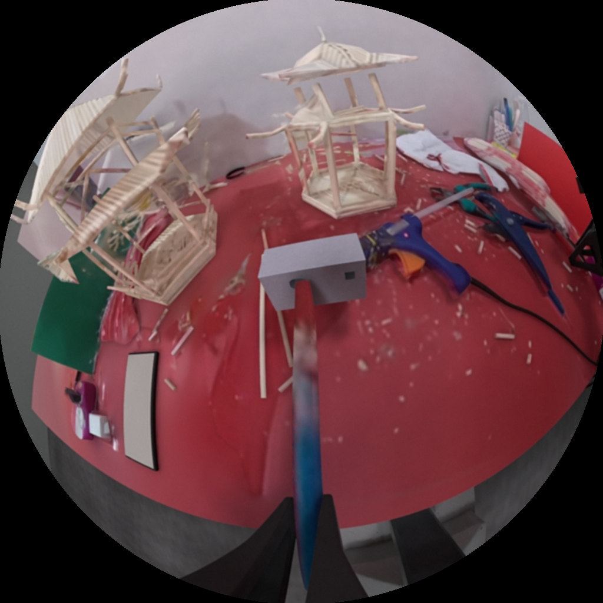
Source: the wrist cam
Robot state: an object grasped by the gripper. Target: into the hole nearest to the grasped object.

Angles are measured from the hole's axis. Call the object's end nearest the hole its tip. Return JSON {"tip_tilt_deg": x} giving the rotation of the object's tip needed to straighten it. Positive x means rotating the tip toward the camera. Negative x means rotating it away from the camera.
{"tip_tilt_deg": -5}

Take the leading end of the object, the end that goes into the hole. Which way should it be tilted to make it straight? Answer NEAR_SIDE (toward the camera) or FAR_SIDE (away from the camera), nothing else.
FAR_SIDE

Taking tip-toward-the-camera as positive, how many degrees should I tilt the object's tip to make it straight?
-5 degrees

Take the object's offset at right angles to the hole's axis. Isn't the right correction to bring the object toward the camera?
No

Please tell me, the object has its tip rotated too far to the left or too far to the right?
Too far to the left.

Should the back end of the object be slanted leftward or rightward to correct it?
It should be slanted leftward.

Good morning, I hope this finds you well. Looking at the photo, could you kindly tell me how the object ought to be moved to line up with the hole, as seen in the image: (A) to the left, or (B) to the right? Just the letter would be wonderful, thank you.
A
